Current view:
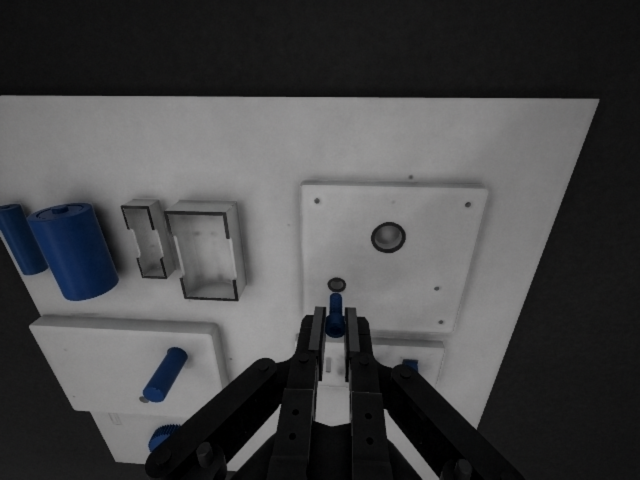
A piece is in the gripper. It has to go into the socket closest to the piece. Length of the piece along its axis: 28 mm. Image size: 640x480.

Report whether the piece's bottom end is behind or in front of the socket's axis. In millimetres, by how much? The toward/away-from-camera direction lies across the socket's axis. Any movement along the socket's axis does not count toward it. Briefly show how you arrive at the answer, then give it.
Leading end at x=335, y=297, socket at x=336, y=285
Gap along the axis ≈ 13.9 mm
Pushed straight in, it lands at x=336, y=285
Its miss has a component of 0.2 px away from the viewer
Scale that way ≈ 1.19 px/mm
Offset = 0.2 / 1.19 = 0.2 mm
Final answer: Behind, 0.2 mm
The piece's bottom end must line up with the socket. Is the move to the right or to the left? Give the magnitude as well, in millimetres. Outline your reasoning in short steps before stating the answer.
Leading end at x=335, y=297, socket at x=336, y=285
Gap along the axis ≈ 13.9 mm
Pushed straight in, it lands at x=336, y=285
Its miss has a component of 0.5 px to the left
Scale that way ≈ 1.43 px/mm
Offset = 0.5 / 1.43 = 0.3 mm
Final answer: Right, 0.3 mm
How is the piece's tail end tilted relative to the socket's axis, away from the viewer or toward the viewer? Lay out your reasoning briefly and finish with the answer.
If it were straight, the piece would be seen about 37° from end-on
It's seen about 42° from end-on
Its tail end leans 42 - 37 = 5° away from the viewer, so its leading end points toward the viewer
Final answer: Away
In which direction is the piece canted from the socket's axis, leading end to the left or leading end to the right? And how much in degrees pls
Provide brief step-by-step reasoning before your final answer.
Leading end at x=335, y=297
20 mm back along its center line: x=335, y=319
If it were straight, that would be at x=335, y=317
The difference has a component of 0.1 px to the right
At about 1.66 px/mm, that's 0.1 / 1.66 = 0.1 mm
Its tail end leans asin(0.1 / 20) = 0° that way
Final answer: 0°
